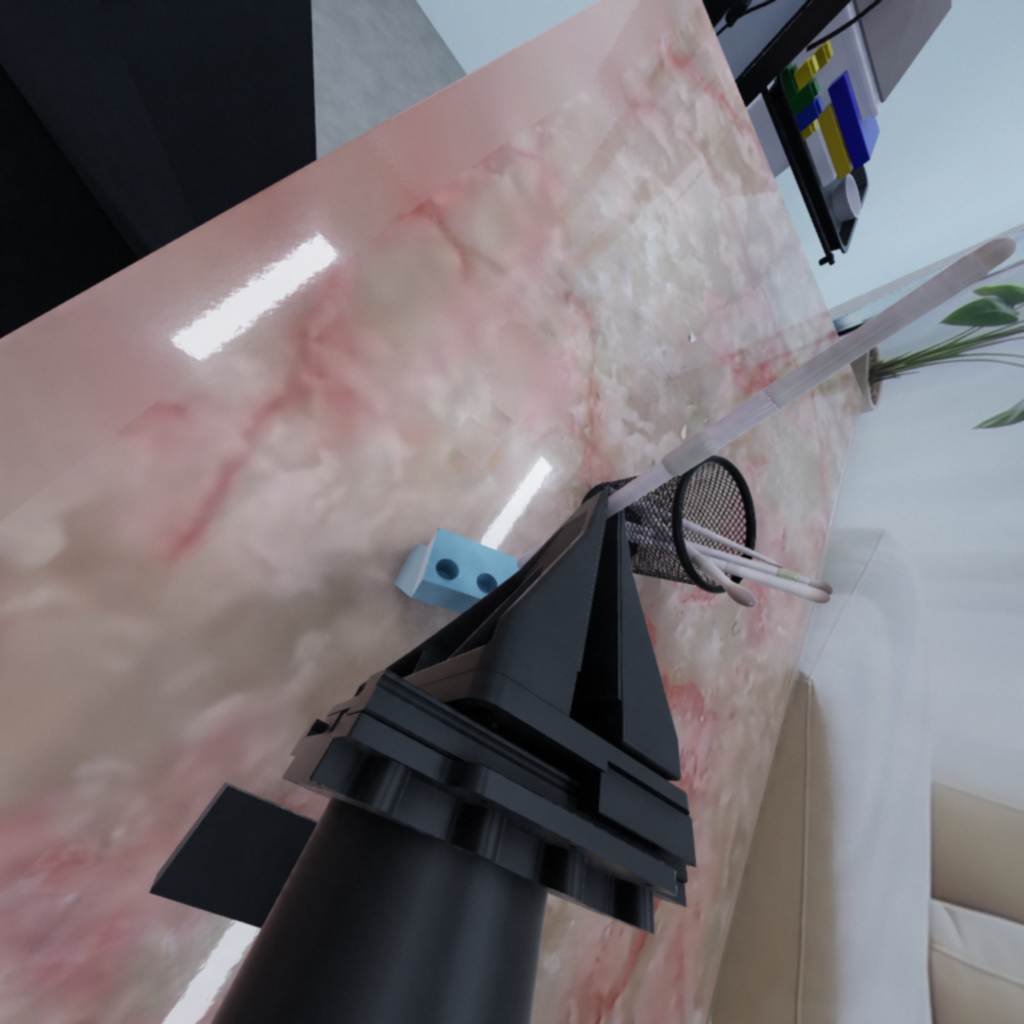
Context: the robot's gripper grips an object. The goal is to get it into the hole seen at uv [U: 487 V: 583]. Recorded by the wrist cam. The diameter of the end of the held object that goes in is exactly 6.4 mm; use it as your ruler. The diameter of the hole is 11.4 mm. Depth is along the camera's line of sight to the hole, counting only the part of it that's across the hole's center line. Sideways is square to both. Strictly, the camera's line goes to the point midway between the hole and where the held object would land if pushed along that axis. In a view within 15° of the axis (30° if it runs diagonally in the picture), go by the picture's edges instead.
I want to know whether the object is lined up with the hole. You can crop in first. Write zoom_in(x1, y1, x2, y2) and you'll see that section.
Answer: zoom_in(440, 520, 540, 620)
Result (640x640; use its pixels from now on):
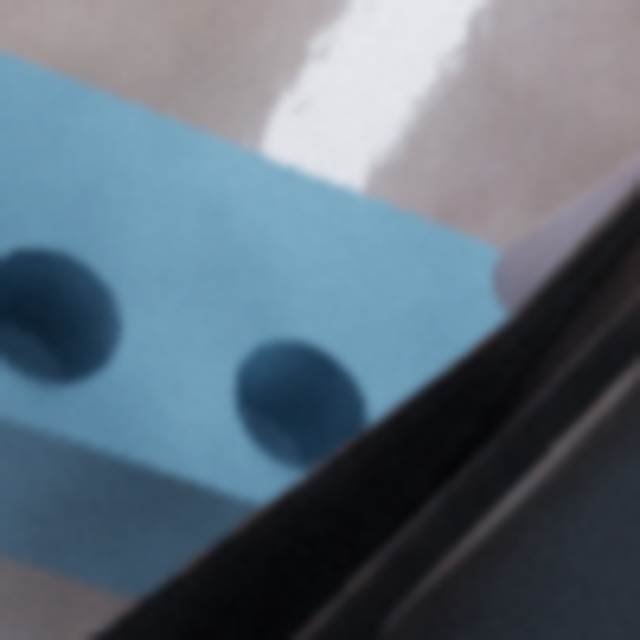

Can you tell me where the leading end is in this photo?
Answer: (508, 297)

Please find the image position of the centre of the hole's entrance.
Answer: (302, 405)

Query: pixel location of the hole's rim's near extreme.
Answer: (260, 449)

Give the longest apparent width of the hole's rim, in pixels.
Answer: 149

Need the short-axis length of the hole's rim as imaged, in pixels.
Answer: 117

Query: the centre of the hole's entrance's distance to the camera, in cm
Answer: 16.6 cm

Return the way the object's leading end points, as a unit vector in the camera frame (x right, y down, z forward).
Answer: [-0.61, 0.51, 0.60]

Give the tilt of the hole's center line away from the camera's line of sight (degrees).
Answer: 39

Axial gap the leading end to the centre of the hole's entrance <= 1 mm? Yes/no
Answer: No

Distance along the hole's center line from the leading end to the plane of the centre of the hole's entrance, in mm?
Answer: 17 mm

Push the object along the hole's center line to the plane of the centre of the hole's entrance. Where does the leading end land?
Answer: (399, 409)

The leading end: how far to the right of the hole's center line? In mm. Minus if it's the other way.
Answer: 6

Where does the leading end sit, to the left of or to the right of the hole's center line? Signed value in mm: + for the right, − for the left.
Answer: 6

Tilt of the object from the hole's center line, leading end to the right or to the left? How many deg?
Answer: Unclear from this view: probably between 14° left and 14° right. A closer look or another angle would help.

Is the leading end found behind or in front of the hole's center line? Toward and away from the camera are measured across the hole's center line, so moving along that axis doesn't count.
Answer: Behind

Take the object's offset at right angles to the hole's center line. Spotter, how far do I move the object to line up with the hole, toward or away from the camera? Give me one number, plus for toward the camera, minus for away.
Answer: +7 mm
